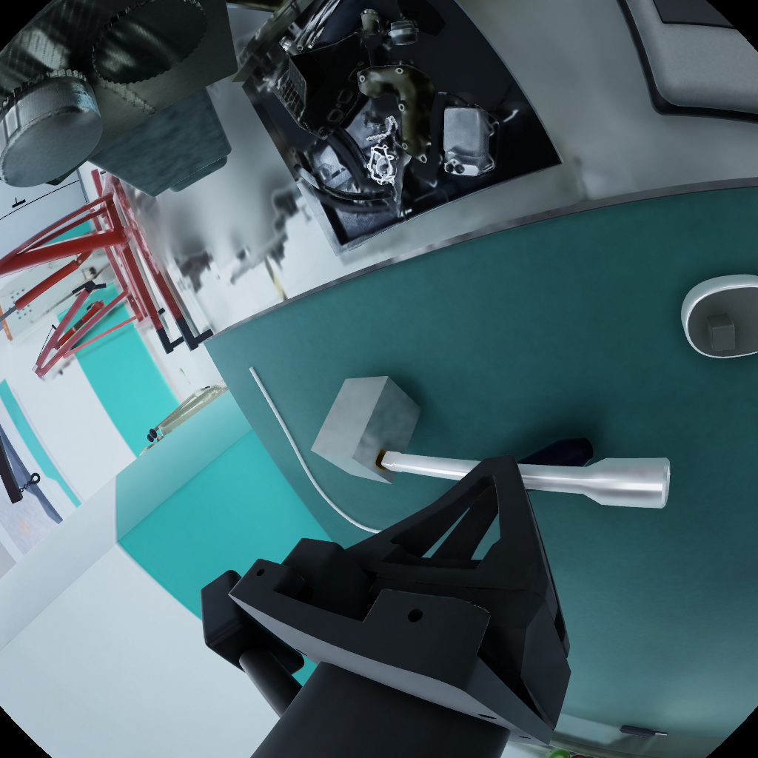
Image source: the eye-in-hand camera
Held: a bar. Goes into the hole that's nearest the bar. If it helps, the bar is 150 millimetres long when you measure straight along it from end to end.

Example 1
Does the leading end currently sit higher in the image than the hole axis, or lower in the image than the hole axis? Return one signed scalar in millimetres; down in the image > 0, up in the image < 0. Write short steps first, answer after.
Leading end at (388,460), hole at (383,459)
Gap along the axis ≈ 3.2 mm
Pushed straight in, it lands at (384,459)
Its miss has a component of 0.2 px up in the image
Scale that way ≈ 1.65 px/mm
Offset = 0.2 / 1.65 = 0.1 mm
Final answer: -0.1

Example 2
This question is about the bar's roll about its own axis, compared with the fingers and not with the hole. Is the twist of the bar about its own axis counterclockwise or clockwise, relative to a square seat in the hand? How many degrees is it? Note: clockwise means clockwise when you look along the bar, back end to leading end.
24° counterclockwise

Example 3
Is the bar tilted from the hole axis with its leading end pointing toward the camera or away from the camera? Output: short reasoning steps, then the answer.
If it were straight, the bar would be seen about 47° from end-on
It's seen about 38° from end-on
Its back end leans 47 - 38 = 9° toward the camera, so its leading end points away from the camera
Final answer: away

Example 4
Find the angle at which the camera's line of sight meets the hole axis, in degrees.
46

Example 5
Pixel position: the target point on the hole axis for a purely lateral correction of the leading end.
(387,460)
